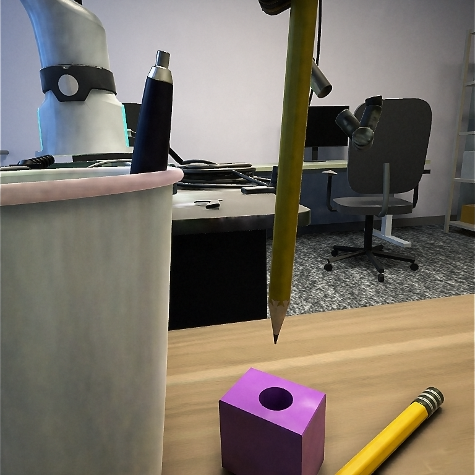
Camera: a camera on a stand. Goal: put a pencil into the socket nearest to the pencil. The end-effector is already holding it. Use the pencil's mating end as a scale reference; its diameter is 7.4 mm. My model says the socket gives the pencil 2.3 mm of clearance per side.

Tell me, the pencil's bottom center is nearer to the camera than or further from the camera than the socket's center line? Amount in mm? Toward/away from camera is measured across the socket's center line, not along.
3 mm further
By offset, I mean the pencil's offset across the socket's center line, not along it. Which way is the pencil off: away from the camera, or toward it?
away
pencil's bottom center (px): [275, 343]
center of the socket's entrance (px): [275, 398]
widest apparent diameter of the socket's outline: 34 px
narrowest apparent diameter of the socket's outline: 23 px
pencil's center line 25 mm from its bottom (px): [281, 275]
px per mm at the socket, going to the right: 2.9
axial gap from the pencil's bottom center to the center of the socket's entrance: 20 mm
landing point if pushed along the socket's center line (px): [275, 392]
